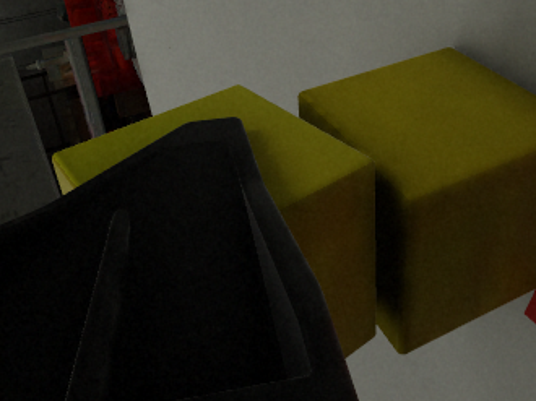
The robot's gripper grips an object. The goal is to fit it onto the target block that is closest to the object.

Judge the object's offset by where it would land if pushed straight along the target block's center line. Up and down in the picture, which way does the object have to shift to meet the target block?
Down
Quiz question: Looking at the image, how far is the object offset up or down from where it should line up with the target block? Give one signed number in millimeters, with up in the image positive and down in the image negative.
+7.0 mm
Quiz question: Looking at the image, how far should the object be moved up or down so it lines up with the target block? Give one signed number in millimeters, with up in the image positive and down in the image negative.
-7.0 mm
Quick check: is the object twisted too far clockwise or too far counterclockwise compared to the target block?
counterclockwise
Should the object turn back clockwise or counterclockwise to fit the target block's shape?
clockwise
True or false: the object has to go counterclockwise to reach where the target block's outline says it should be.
False.
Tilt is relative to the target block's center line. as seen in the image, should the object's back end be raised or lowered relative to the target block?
it should be raised.
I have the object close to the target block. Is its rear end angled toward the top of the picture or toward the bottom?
Bottom
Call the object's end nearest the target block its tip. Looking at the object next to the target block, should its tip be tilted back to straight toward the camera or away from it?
Its tip should be tilted back toward the camera.
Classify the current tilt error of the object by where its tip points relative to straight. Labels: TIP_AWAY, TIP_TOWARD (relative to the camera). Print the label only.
TIP_AWAY
